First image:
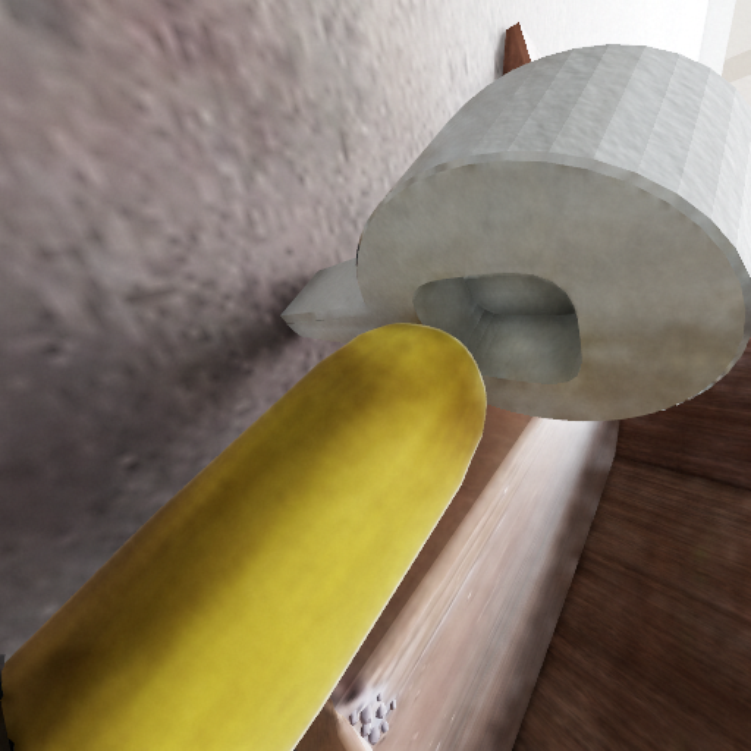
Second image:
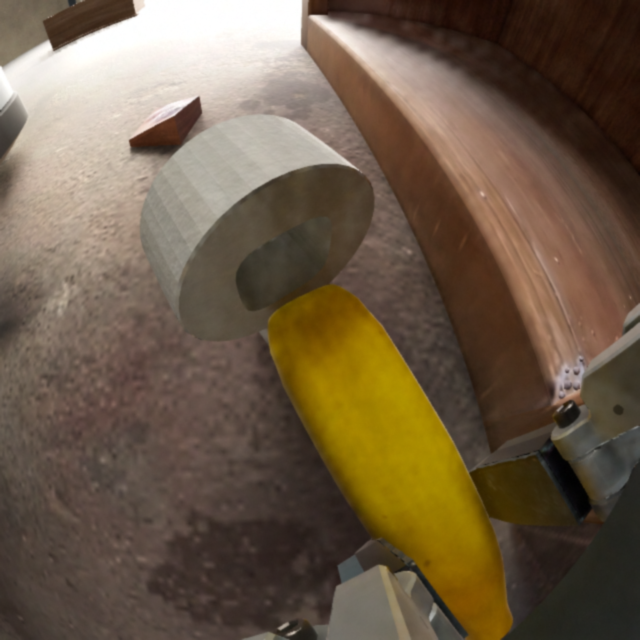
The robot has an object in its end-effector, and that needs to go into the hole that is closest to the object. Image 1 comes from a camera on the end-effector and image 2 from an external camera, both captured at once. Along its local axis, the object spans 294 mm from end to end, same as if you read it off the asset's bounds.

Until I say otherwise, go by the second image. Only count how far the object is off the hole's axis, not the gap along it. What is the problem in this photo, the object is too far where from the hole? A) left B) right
A
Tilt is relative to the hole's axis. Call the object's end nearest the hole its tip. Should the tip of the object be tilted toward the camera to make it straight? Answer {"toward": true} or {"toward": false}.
{"toward": false}
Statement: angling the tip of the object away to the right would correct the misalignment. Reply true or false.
false
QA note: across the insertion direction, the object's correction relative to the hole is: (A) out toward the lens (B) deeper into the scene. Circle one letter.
A
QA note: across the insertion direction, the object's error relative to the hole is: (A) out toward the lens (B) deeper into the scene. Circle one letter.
B
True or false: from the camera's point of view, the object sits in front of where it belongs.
False
